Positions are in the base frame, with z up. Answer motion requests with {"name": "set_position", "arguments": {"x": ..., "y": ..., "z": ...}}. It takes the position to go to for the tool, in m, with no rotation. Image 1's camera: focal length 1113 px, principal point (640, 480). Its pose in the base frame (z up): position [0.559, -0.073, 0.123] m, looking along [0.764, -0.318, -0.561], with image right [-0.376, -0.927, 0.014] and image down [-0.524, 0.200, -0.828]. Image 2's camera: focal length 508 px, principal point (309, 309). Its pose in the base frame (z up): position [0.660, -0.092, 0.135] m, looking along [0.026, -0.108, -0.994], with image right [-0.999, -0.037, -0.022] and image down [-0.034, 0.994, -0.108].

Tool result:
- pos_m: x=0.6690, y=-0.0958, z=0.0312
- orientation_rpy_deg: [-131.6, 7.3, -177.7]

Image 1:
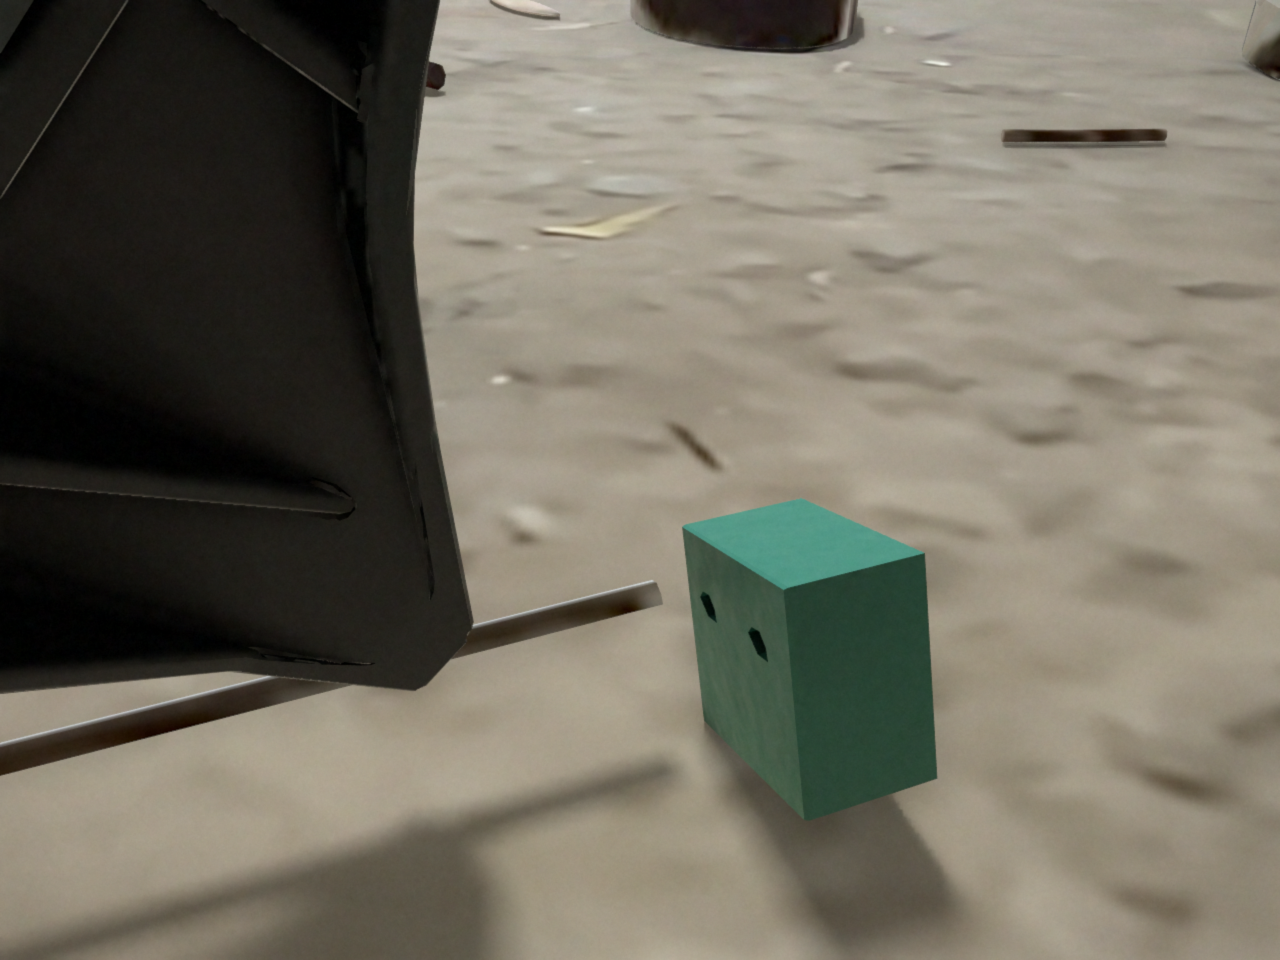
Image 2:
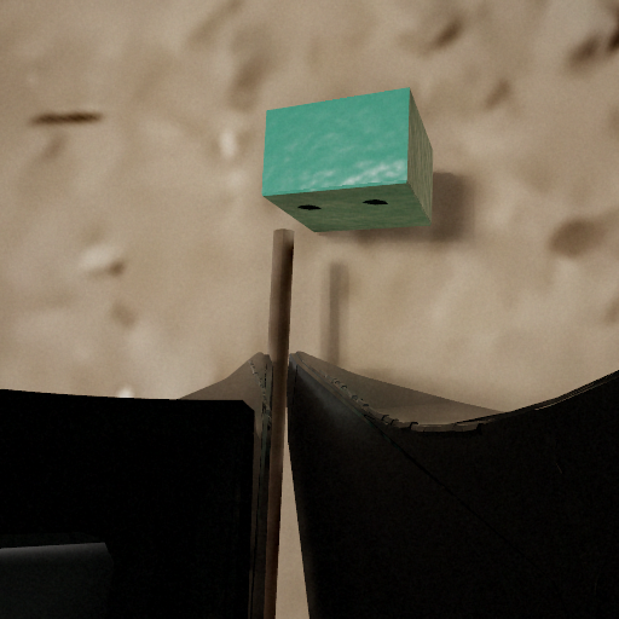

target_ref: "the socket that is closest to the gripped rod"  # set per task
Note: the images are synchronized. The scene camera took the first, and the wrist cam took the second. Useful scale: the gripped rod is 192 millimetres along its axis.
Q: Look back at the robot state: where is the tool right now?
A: x=0.6690, y=-0.0958, z=0.0312
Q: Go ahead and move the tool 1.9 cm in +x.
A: {"name": "set_position", "arguments": {"x": 0.6880, "y": -0.0958, "z": 0.0312}}
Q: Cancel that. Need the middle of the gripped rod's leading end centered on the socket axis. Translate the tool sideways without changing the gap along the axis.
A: {"name": "set_position", "arguments": {"x": 0.6639, "y": -0.0957, "z": 0.0312}}
